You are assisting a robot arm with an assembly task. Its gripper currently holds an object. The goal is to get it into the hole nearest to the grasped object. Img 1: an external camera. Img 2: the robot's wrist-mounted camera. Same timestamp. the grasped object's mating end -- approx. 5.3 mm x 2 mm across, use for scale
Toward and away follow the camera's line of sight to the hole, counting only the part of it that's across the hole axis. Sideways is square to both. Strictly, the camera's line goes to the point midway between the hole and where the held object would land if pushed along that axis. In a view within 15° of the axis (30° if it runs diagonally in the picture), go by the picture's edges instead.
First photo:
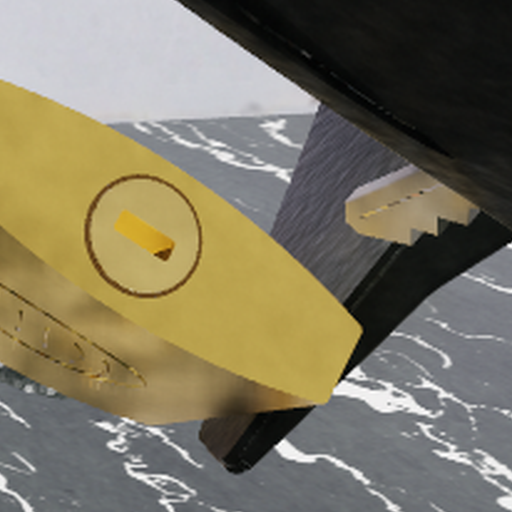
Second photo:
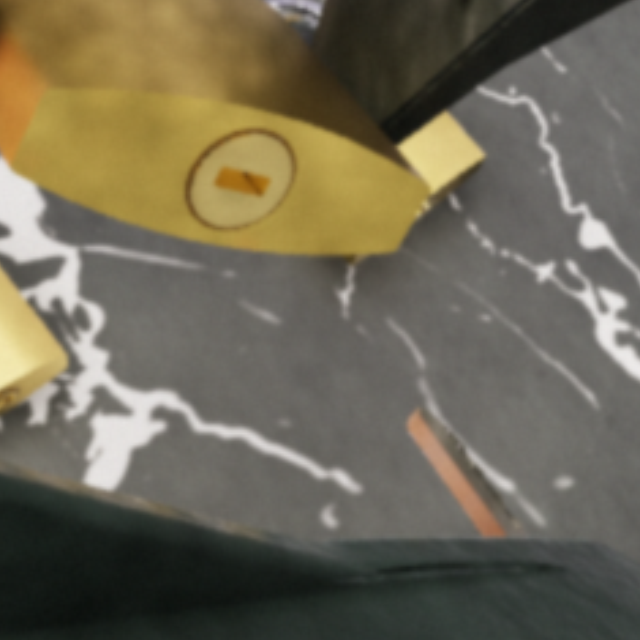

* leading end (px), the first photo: [357, 218]
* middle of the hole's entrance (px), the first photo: [144, 235]
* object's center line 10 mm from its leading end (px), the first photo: [432, 189]
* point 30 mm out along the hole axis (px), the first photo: [312, 172]
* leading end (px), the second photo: [417, 414]
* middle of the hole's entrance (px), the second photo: [242, 181]
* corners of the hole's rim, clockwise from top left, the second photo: [221, 166], [272, 177], [262, 196], [211, 186]
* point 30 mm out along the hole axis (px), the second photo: [385, 371]
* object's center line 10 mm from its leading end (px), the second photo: [470, 488]
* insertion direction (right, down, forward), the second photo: [-0.52, -0.63, 0.58]
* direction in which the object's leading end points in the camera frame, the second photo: [-0.49, -0.62, 0.61]
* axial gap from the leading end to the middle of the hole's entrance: 33 mm
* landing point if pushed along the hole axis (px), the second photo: [261, 208]
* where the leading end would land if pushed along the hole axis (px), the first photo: [165, 278]

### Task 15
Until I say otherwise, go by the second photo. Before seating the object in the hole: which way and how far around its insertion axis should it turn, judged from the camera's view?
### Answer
counterclockwise 11°

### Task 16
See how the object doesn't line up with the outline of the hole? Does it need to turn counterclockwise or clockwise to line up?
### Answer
counterclockwise

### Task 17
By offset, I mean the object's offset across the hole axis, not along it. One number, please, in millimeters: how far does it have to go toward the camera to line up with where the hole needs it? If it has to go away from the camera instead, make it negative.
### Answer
+4 mm

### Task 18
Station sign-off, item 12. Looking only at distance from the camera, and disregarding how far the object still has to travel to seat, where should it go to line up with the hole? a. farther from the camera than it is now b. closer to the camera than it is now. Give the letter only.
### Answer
b

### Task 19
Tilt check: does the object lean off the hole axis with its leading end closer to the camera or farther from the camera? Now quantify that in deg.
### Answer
2° farther

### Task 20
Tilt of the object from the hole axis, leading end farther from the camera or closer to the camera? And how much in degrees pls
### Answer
2° farther

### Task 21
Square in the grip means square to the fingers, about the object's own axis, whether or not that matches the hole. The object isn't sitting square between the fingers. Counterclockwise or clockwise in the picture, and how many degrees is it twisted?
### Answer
Clockwise, 10°

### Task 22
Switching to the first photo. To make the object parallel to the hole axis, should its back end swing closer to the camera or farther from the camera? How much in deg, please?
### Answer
1° farther

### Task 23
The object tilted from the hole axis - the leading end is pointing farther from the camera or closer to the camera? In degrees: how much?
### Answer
1° farther

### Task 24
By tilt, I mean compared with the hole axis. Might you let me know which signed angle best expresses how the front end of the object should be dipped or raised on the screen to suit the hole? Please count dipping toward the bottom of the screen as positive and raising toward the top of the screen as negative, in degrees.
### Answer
-2°

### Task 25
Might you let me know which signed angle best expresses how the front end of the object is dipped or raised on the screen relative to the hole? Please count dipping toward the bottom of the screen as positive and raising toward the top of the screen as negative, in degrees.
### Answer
+2°
